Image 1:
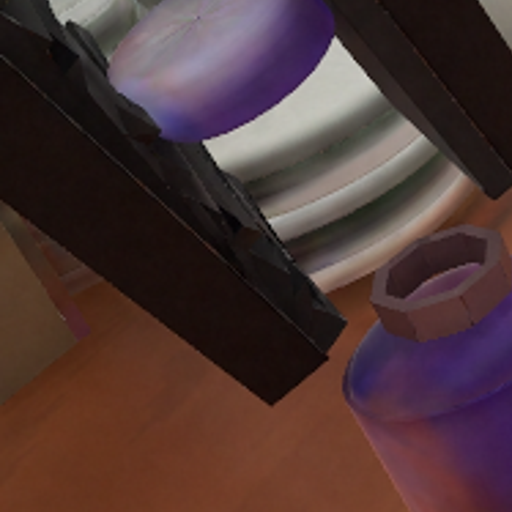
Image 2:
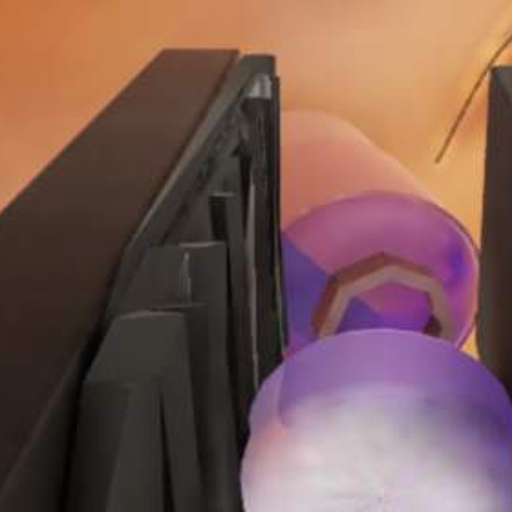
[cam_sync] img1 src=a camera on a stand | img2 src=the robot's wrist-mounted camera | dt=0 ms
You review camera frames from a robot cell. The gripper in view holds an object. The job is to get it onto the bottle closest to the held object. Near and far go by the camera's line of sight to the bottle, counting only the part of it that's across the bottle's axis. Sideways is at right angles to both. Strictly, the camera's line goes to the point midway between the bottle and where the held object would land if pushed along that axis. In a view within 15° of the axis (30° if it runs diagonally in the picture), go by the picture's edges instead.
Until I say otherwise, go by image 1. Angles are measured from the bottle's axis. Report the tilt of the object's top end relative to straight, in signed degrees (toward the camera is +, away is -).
+9°

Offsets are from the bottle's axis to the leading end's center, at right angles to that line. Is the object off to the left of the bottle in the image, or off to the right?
It's off to the left.

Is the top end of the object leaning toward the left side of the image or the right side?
Left side

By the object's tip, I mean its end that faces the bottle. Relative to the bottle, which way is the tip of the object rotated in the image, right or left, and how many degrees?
Right, 12 degrees

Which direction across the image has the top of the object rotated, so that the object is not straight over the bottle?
Left
